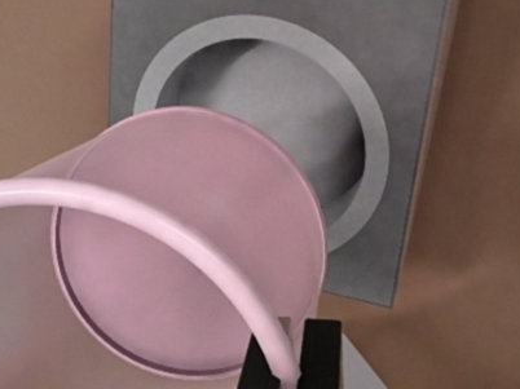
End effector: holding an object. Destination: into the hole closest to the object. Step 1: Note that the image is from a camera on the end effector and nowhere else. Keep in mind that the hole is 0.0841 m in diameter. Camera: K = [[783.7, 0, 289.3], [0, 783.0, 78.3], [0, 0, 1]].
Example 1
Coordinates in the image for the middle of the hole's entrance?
(255, 145)

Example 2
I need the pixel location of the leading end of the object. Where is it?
(188, 243)

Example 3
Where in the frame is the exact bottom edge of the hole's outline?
(257, 243)

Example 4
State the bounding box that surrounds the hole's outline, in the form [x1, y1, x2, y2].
[153, 38, 365, 244]

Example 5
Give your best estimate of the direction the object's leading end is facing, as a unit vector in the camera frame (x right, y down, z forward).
[0.12, -0.14, 0.98]

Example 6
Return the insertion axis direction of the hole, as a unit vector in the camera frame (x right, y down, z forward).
[0.26, -0.31, 0.92]

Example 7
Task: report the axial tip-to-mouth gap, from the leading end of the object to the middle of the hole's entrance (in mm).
71

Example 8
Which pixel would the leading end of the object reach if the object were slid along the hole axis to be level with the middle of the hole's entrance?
(259, 149)

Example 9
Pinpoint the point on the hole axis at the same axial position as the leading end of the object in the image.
(184, 238)

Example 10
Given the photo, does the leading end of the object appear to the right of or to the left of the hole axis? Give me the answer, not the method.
right

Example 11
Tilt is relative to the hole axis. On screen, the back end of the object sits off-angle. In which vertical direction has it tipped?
Up

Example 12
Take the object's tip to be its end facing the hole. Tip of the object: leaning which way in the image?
Left

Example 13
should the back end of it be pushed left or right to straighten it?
left

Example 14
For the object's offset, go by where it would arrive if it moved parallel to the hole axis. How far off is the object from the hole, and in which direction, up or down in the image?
1 mm down

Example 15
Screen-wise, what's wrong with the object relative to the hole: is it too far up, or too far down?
It's too far down on the screen.

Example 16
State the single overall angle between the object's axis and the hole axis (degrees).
13

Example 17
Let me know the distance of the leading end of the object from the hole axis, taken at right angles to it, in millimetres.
2
